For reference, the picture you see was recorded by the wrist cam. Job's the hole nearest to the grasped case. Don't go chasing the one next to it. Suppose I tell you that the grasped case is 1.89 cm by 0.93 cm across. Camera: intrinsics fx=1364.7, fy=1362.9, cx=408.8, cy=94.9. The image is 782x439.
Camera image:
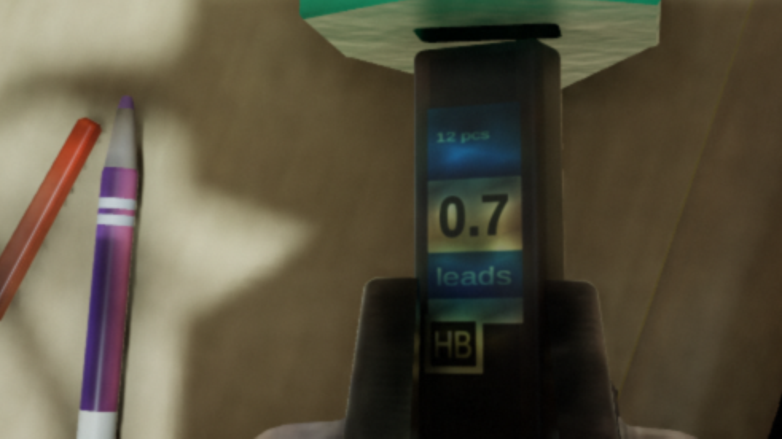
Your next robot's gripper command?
Roll the grasped case 16.8 deg clockwise, as seen from its back end. Then push it straight in.
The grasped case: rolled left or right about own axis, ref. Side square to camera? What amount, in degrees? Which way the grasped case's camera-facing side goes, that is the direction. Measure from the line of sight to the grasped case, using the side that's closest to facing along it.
Left, 23.2 deg
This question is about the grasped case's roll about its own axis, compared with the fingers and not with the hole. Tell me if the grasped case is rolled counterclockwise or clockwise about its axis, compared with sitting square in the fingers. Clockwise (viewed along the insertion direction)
Counterclockwise
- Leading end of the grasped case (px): (486,49)
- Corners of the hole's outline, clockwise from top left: (411,28), (557,22), (562,38), (423,43)
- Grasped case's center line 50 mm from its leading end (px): (490,423)
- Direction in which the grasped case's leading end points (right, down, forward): [0.00, -0.98, 0.18]
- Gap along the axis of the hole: 2.2 mm
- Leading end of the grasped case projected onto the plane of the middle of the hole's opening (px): (486,33)
